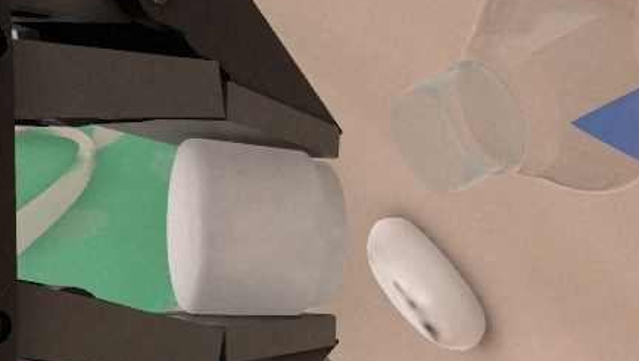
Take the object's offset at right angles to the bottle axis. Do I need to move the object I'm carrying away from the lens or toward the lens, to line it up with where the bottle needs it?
I need to move it away from the lens.

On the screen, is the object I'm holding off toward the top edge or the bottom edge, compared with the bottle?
bottom

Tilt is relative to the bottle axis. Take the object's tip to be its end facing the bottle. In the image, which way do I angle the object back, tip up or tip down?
Tip up

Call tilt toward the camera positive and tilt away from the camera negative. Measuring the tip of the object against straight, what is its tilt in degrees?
+4°

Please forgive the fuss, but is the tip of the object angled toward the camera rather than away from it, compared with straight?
Yes
